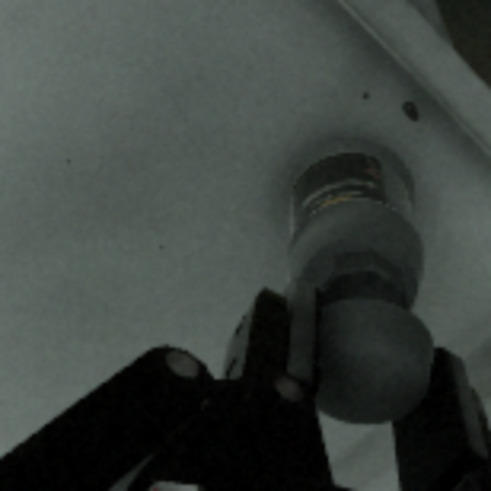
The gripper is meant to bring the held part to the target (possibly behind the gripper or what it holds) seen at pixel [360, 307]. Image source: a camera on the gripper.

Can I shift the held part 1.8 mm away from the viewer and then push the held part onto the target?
Not yet. Swing the held part's rear end 8.4° to the right and 9.7° toward the viewer, pivoting on its leading end. Then make that move, and guide it straight on.
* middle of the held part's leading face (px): x=365, y=349
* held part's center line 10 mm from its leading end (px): x=362, y=383
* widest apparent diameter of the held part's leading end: 138 px
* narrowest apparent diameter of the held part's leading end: 95 px
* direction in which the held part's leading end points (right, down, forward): [0.04, -0.70, 0.71]
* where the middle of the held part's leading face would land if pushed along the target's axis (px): x=360, y=301
